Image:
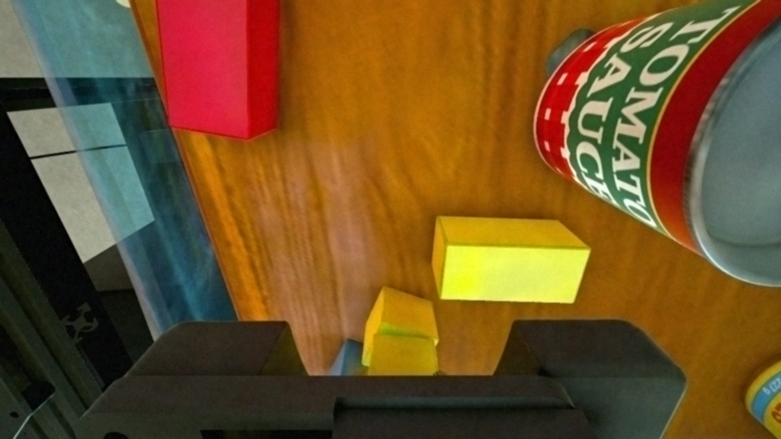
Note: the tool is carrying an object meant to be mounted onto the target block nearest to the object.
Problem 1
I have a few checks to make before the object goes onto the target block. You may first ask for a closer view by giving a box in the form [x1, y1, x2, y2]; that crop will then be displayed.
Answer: [340, 279, 500, 439]
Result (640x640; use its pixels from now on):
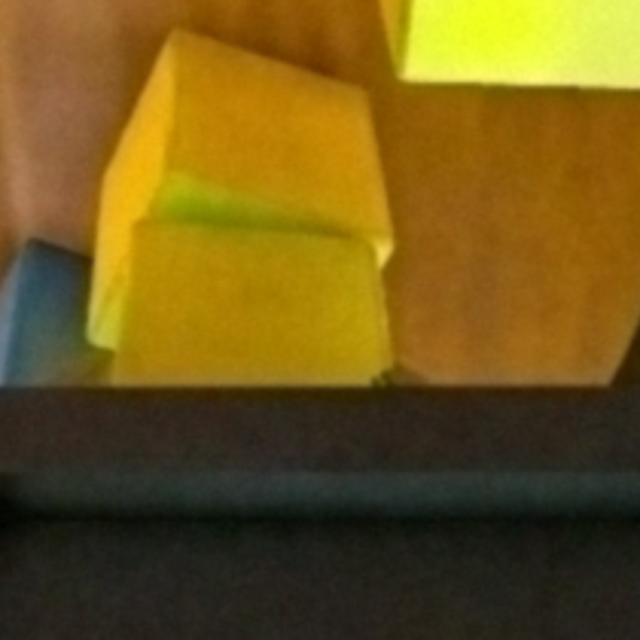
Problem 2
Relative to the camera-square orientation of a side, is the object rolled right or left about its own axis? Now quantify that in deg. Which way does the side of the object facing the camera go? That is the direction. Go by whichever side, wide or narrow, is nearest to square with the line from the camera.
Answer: Right, 7.9°
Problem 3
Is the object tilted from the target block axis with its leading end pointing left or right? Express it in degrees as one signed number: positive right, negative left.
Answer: 0.6
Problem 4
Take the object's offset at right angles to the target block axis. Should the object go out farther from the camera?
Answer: No
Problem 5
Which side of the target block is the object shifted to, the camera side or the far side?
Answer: The far side, 3 mm.
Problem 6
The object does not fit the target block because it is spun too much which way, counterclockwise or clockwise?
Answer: counterclockwise
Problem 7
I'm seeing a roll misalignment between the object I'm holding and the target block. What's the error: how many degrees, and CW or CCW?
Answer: 14.8° CCW
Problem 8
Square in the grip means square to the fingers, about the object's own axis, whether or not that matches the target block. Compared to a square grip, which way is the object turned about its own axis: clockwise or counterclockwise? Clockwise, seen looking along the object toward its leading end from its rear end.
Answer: Clockwise
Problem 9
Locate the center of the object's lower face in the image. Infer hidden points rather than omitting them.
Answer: [239, 319]
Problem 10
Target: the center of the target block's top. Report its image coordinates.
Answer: [237, 296]
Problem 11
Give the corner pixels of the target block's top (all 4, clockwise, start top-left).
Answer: [166, 171], [400, 244], [302, 409], [81, 346]
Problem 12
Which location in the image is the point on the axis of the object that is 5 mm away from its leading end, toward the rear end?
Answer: [240, 353]
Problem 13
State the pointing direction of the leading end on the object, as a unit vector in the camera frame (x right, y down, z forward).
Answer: [0.02, -0.42, 0.91]
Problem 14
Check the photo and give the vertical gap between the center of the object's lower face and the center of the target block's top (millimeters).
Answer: 1 mm
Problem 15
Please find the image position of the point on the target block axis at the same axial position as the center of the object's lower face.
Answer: [237, 303]
